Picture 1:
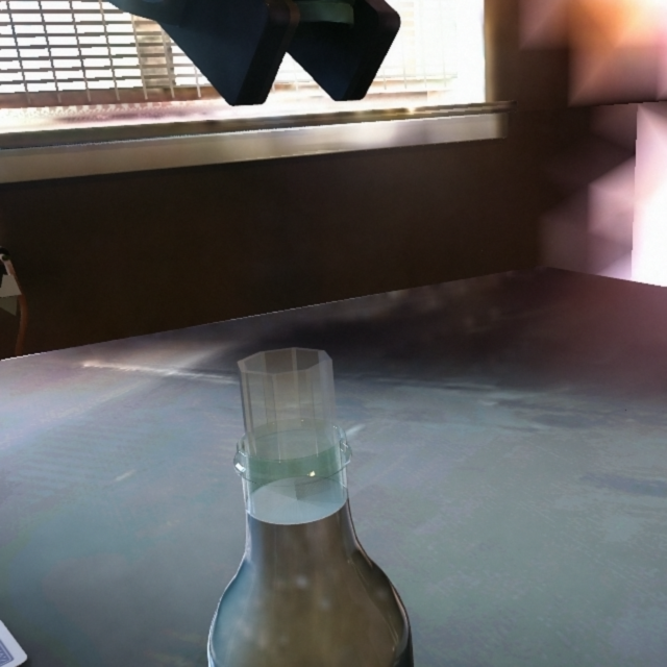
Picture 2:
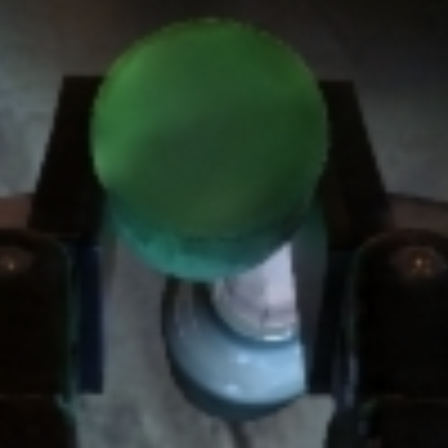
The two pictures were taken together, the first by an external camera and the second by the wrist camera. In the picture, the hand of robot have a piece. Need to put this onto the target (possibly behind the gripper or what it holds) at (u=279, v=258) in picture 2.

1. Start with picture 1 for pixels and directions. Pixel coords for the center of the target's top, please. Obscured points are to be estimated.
[284, 360]

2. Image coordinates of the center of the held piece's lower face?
[294, 31]

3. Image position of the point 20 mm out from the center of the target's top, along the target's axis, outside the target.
[275, 267]

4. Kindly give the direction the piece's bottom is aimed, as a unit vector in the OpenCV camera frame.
[0.08, 0.96, 0.26]

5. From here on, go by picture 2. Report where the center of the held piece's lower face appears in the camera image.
[205, 183]

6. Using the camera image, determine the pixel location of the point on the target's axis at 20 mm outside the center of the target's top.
[288, 235]

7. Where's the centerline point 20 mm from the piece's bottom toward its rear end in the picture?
[210, 132]

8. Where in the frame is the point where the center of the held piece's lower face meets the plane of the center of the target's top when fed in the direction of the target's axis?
[199, 279]

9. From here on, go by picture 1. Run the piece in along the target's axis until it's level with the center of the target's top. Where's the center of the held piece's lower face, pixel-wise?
[319, 341]

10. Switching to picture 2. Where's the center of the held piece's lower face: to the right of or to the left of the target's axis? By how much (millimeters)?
left, 14.8 mm

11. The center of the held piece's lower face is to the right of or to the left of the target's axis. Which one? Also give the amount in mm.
left, 14.8 mm

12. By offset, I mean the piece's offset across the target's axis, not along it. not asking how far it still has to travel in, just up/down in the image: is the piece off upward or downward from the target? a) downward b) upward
a

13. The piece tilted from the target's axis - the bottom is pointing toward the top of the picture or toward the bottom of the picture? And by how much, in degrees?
up, 0.2 degrees

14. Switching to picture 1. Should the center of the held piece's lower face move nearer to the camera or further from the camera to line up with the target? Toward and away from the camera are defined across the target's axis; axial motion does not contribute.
nearer
